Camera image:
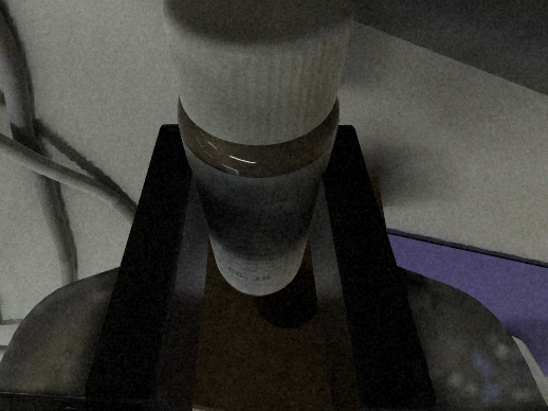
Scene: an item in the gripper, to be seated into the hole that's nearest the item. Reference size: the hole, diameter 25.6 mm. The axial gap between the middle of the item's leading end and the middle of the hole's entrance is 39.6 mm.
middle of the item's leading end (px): [258, 250]
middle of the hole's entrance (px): [287, 289]
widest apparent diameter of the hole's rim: 72 px
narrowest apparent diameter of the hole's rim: 69 px
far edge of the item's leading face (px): [246, 213]
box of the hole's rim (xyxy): [253, 256, 322, 328]
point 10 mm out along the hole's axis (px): [282, 274]
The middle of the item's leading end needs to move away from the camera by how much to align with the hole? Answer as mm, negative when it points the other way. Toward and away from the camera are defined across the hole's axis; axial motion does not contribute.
8.0
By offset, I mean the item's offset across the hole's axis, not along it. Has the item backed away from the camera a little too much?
No
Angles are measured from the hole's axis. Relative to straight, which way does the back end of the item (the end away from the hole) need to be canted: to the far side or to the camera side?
Far side
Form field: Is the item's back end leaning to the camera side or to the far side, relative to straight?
The back end leans 16° to the camera side.
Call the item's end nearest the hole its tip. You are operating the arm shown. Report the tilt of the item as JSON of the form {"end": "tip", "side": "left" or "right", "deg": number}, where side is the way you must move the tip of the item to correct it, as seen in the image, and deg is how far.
{"end": "tip", "side": "right", "deg": 8}
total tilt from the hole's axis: 18°
